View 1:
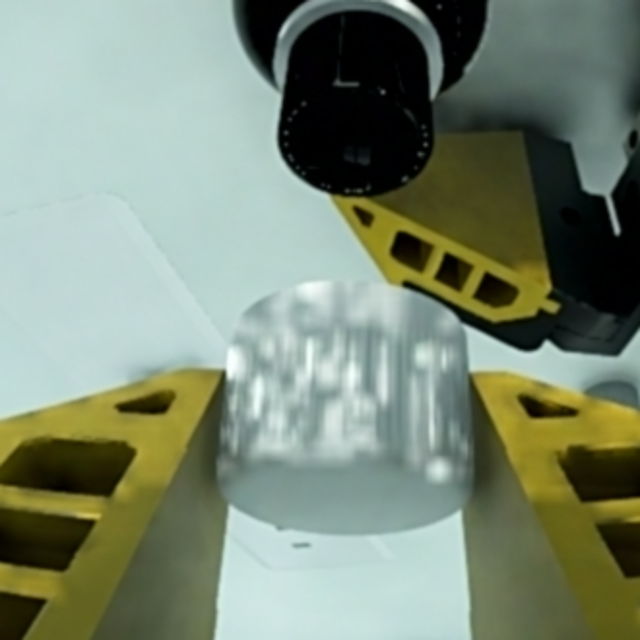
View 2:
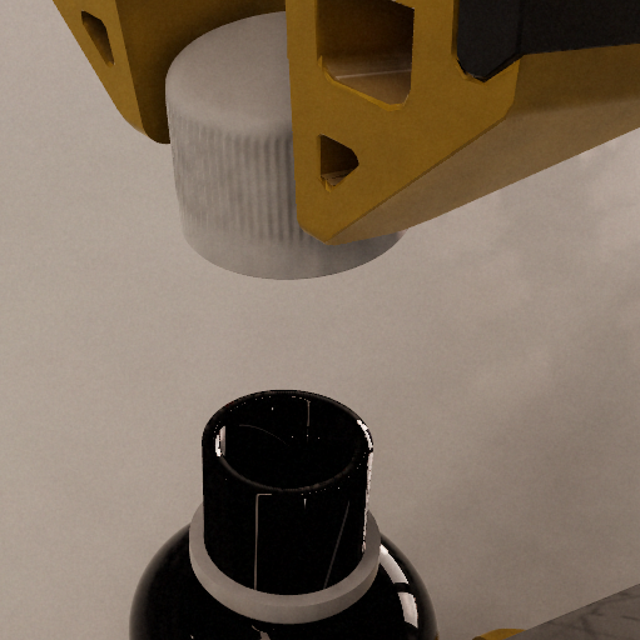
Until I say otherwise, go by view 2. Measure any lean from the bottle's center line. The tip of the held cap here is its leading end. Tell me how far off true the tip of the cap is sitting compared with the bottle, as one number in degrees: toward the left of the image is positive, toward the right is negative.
-4°

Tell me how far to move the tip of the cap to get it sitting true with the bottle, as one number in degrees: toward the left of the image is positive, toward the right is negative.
4°

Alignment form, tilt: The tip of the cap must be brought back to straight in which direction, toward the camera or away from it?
The tip must be brought back 4° toward the camera.

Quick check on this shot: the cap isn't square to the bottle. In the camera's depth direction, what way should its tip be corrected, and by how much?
Toward the camera, 4°
